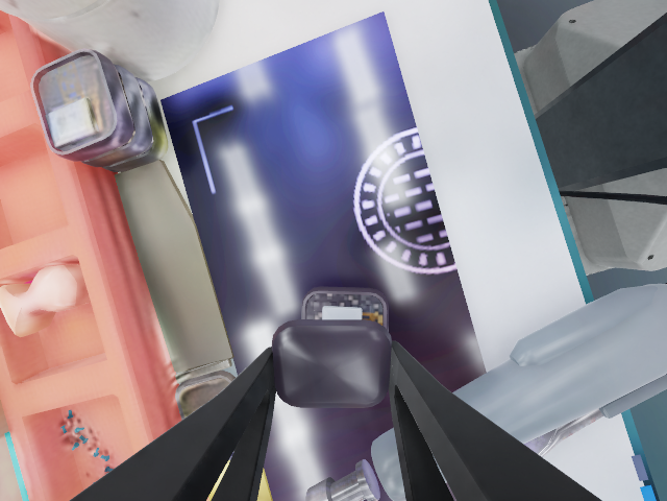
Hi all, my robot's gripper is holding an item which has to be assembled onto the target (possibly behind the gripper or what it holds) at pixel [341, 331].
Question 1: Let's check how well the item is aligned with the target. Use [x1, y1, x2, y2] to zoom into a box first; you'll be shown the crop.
[250, 260, 420, 430]
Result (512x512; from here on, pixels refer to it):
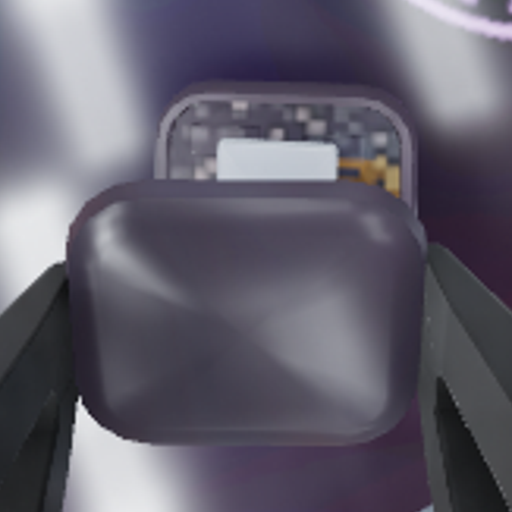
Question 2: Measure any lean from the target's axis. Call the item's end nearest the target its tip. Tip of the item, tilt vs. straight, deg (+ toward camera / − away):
12°
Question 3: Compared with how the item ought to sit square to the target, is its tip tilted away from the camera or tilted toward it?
Toward it
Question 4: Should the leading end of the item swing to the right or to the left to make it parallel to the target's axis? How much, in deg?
right, 10 degrees
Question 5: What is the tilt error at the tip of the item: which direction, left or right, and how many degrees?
Left, 10°
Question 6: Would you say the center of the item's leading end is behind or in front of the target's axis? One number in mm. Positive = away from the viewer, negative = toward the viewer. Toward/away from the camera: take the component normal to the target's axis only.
-0.4
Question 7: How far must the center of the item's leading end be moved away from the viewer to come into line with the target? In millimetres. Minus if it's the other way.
0.4
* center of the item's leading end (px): (246, 309)
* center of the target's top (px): (274, 215)
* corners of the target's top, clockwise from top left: (216, 139), (338, 146), (334, 292), (212, 283)
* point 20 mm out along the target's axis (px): (261, 258)
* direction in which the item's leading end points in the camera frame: [0.01, -0.27, 0.96]
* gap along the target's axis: 38.7 mm
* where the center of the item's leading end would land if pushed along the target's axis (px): (275, 213)
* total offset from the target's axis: 0.4 mm
